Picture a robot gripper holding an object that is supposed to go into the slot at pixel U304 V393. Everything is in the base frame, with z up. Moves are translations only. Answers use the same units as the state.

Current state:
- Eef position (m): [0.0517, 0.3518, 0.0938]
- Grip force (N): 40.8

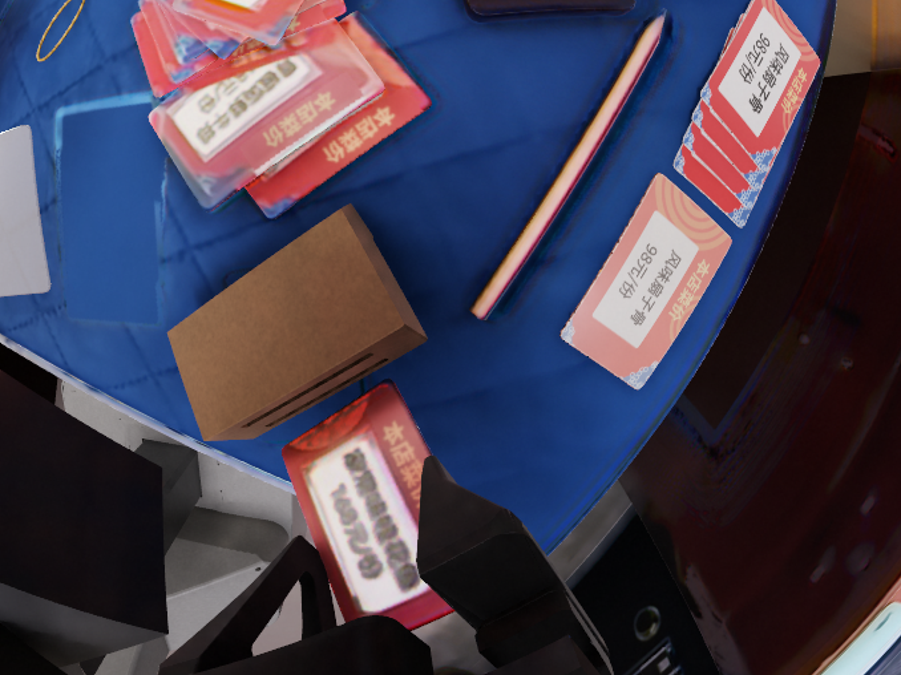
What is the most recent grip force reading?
40.8 N
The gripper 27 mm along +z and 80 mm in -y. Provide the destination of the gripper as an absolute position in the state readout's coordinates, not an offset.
[0.0517, 0.2718, 0.1208]
